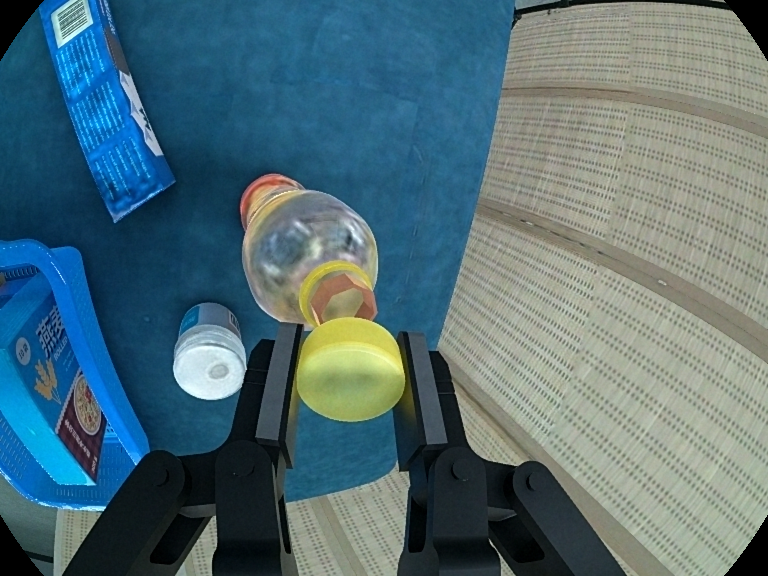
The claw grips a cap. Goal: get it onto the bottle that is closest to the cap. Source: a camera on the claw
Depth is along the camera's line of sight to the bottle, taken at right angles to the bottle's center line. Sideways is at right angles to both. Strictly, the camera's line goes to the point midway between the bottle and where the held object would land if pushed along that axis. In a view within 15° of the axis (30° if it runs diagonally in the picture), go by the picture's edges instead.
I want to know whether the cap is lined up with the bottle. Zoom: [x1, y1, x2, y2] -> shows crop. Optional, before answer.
[180, 240, 410, 470]
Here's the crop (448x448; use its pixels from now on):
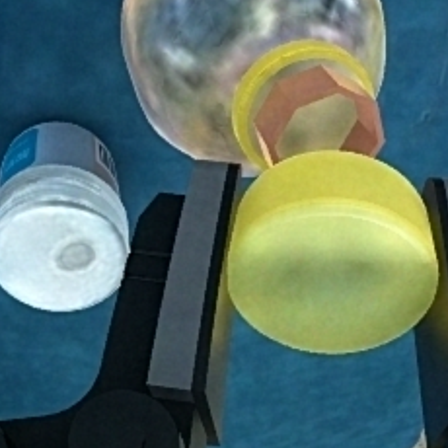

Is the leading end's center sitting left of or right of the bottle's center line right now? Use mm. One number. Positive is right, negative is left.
-8

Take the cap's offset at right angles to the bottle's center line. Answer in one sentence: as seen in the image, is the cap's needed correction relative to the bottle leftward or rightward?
Its needed correction is rightward.

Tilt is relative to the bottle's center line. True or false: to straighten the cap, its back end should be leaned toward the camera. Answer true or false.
false

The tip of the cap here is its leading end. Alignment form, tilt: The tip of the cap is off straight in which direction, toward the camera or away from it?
The tip is off straight by 11° away from the camera.

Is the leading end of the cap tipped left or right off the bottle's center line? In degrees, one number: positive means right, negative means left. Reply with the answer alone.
+19

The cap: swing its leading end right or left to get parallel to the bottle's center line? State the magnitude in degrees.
Left, 19 degrees

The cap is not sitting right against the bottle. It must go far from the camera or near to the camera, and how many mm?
Far from the camera, by 4 mm.

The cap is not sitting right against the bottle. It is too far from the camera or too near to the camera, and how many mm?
Too near to the camera, by 4 mm.

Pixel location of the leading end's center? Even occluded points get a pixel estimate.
(332, 228)

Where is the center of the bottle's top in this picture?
(328, 144)

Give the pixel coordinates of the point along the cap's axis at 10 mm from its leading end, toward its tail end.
(332, 272)

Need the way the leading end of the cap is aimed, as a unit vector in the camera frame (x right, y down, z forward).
[-0.09, -0.44, 0.89]

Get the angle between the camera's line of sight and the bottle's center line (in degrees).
38 degrees
